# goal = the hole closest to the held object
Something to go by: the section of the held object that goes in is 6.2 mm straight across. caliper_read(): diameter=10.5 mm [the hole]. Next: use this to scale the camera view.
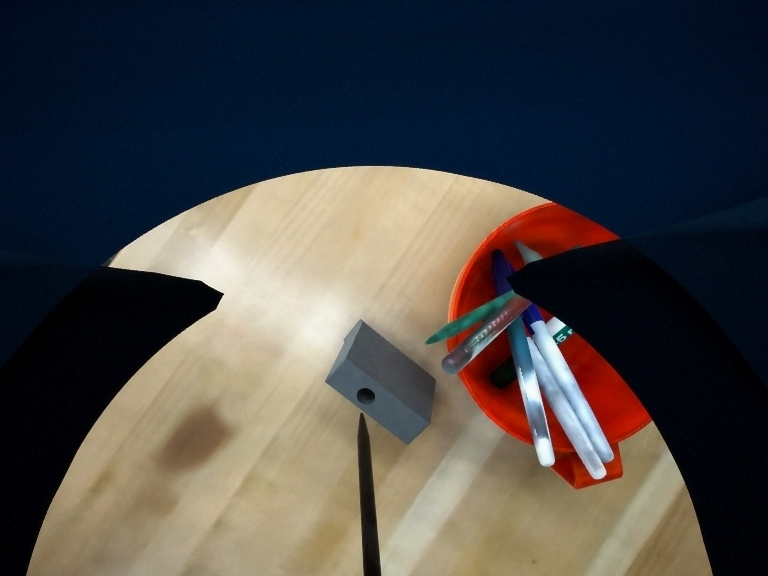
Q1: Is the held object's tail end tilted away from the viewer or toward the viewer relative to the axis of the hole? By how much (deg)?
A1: toward, 4°
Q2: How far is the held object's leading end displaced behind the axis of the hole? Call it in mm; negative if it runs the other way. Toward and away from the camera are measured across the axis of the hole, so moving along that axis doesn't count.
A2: -3.4
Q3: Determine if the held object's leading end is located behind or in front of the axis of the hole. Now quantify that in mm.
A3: in front, 3.4 mm
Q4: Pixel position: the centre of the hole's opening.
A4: (365, 396)
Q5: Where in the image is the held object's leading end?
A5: (361, 413)
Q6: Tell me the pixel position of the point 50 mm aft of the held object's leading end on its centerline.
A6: (366, 479)
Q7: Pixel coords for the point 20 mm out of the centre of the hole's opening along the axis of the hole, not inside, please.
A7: (358, 416)
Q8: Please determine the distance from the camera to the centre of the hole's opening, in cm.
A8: 30.7 cm
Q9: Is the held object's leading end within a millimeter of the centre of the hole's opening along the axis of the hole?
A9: no
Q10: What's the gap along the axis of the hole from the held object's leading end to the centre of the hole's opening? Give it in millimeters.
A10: 21.3 mm
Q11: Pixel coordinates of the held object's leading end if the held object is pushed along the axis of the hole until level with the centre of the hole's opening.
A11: (369, 392)
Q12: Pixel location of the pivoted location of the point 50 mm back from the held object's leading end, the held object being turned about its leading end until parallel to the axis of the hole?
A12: (339, 479)
